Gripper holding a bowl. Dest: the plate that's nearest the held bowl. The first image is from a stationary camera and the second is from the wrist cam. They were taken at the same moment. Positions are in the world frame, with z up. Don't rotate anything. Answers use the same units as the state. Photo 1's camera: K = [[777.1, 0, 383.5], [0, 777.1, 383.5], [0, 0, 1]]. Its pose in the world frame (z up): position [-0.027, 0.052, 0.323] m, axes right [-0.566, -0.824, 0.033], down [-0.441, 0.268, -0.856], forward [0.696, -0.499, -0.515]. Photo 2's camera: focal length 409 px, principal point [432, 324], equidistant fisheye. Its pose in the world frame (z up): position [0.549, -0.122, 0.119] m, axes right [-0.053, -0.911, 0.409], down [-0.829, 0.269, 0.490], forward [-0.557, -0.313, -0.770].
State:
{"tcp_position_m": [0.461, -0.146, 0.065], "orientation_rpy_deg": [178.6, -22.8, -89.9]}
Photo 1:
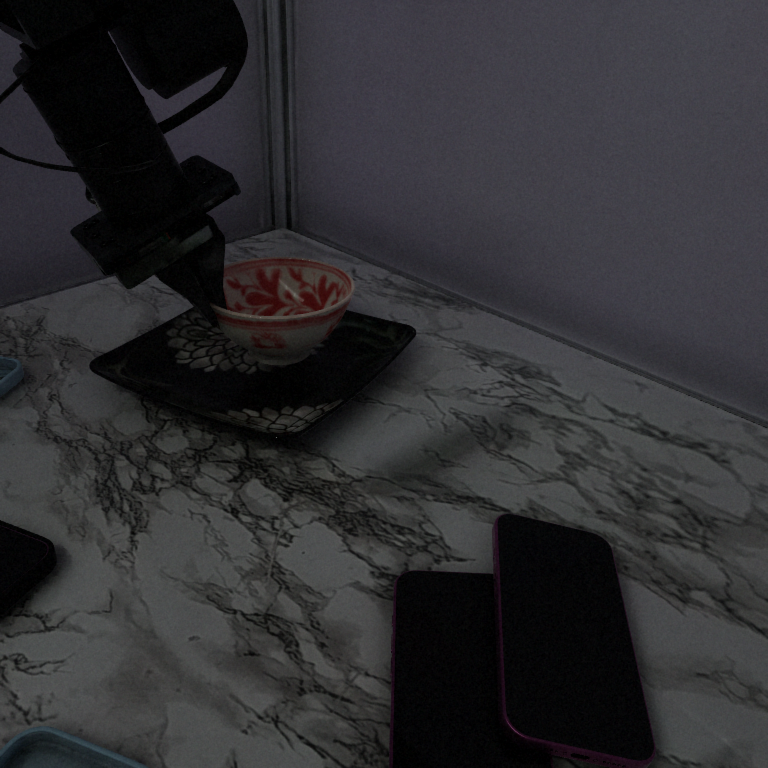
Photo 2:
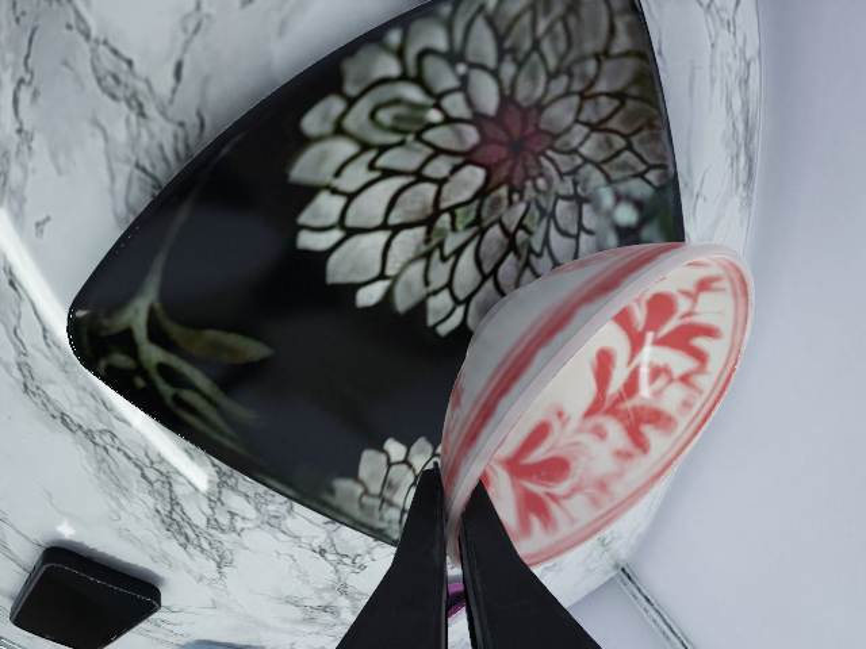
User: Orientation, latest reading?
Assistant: [178.6, -22.8, -89.9]
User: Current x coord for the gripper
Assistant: 0.461 m
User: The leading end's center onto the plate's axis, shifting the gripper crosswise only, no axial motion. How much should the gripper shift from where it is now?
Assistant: [0.010, 0.011, 0.000]
